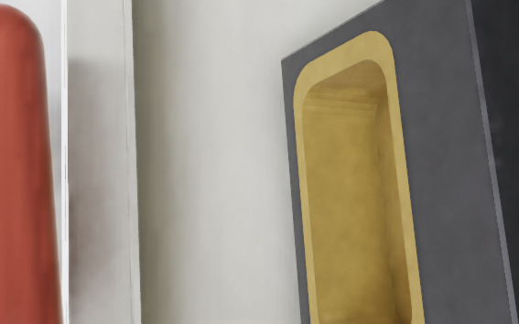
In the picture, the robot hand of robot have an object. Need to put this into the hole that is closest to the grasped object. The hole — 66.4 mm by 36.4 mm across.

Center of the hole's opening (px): [350, 203]
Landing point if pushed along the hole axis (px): [363, 198]
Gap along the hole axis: 72.8 mm
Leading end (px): [37, 200]
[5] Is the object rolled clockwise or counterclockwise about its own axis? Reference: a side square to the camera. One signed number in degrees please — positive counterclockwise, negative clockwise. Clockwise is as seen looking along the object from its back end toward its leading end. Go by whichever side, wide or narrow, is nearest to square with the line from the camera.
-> 8
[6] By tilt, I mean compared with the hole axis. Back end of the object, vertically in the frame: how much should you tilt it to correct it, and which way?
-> 4°, up
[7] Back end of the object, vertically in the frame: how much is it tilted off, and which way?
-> 4°, down
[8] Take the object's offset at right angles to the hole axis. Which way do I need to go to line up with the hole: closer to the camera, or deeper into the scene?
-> Deeper into the scene.
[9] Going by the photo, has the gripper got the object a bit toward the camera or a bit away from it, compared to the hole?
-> A bit toward the camera, 5.2 mm.
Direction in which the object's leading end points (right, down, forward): [0.79, 0.01, 0.61]
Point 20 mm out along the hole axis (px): [279, 204]
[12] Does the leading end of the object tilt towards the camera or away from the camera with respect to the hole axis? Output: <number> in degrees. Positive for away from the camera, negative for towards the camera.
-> 1
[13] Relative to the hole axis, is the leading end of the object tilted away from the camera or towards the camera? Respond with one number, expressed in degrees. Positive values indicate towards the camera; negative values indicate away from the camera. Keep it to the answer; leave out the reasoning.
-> -1
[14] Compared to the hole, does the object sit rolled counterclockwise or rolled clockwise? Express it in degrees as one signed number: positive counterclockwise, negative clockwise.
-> 0
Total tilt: 4°
